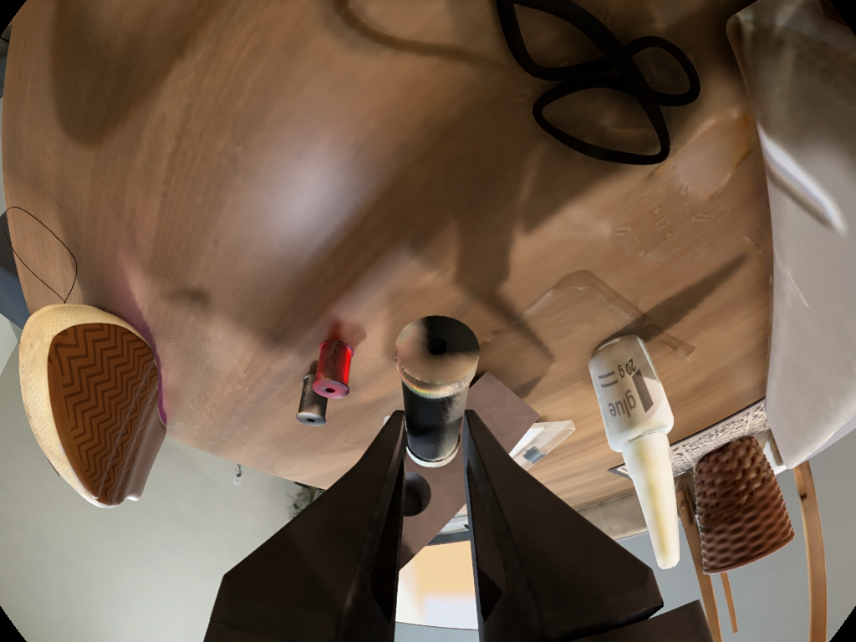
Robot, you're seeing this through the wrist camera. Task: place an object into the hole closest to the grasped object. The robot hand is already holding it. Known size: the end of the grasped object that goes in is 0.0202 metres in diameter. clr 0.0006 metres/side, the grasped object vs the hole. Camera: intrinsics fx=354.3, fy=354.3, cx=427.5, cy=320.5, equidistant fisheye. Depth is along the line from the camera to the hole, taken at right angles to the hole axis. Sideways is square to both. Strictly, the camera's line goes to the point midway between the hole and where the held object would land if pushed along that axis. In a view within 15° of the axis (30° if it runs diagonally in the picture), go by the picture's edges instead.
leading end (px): (432, 443)
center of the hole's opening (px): (407, 493)
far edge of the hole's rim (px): (418, 473)
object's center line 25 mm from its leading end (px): (433, 415)
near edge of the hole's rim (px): (395, 513)
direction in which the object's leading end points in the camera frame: [-0.01, 0.66, 0.75]
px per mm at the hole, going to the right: 2.3
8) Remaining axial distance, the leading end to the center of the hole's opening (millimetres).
Can't tell exactly from nearly end-on: probably 20 to 37 mm. A side view would help.
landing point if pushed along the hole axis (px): (420, 465)
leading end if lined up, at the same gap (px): (416, 476)
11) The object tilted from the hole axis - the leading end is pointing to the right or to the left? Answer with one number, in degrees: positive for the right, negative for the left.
9
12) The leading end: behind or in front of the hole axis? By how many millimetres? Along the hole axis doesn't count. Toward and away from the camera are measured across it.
15.0 mm behind
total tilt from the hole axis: 9°
